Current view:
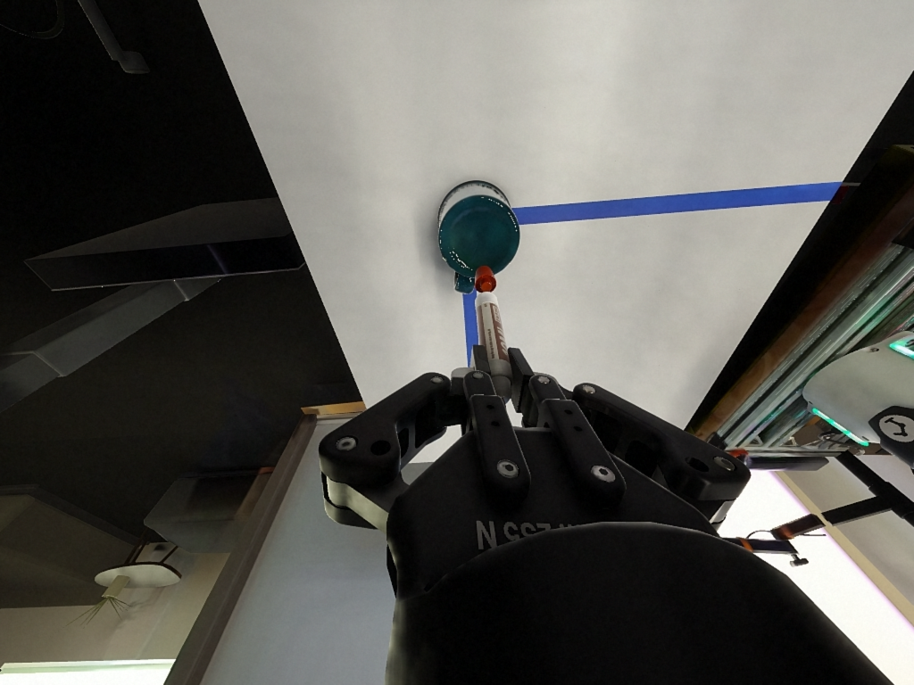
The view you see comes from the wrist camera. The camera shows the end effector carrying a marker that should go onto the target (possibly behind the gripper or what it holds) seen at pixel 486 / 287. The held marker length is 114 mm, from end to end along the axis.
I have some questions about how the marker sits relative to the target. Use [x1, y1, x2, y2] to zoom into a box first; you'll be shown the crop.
[440, 250, 540, 350]
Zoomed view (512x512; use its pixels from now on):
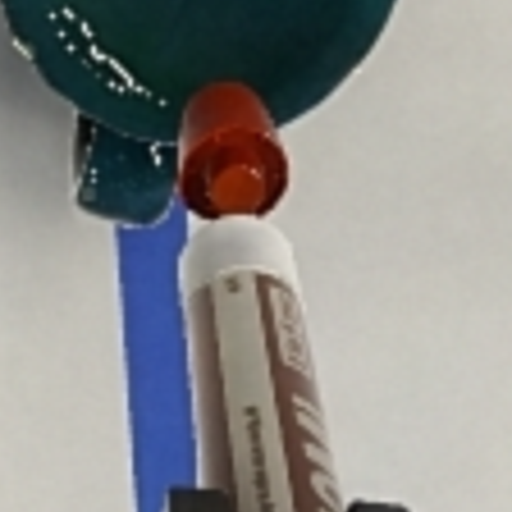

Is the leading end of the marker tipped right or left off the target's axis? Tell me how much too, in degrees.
right, 1°

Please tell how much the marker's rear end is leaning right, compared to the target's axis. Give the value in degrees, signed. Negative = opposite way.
-1

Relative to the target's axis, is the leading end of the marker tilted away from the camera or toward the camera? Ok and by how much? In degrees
0°

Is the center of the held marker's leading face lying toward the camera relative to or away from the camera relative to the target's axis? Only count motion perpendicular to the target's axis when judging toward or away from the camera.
away

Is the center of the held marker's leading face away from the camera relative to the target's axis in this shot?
yes
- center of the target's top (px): (237, 192)
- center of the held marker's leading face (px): (235, 265)
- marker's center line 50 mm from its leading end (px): (264, 454)
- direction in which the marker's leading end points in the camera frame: [0.01, -0.60, 0.80]
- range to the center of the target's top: 24.5 cm
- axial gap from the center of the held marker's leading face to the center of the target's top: 16.4 mm
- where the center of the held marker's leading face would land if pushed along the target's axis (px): (226, 217)
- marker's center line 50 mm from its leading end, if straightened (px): (270, 453)
